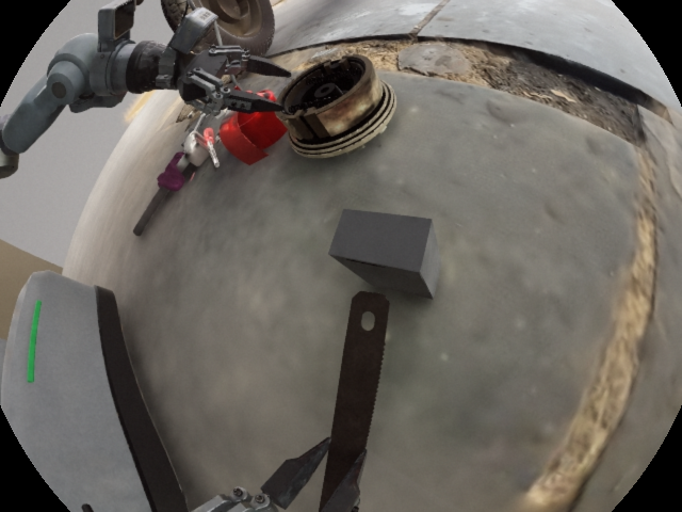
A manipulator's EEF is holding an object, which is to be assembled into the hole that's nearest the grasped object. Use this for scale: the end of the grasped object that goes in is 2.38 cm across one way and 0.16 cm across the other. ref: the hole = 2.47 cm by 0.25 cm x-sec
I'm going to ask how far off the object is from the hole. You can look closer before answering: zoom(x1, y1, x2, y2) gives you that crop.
zoom(290, 230, 490, 430)
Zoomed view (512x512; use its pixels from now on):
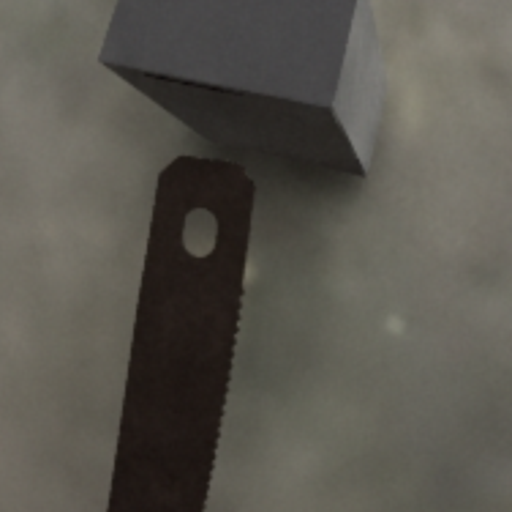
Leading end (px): [209, 158]
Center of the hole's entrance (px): [191, 84]
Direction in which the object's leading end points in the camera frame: [0.13, -0.99, 0.10]
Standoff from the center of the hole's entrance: 13.8 mm
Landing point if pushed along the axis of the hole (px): [226, 101]
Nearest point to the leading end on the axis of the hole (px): [172, 143]

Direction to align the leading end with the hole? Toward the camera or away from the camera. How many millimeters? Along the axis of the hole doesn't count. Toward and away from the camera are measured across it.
Unclear from this view: probably between 11.0 mm toward and 1.0 mm away. A closer look or another angle would help.

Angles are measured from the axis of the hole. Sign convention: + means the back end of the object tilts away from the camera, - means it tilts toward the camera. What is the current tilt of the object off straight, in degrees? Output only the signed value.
+8

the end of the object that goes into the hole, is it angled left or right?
left

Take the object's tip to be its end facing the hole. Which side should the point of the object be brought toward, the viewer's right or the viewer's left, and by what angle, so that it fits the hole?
The viewer's right, 10°

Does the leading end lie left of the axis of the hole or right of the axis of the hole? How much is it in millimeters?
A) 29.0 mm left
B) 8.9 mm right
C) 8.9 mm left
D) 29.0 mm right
B

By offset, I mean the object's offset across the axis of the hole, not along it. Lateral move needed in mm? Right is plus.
-8.9 mm
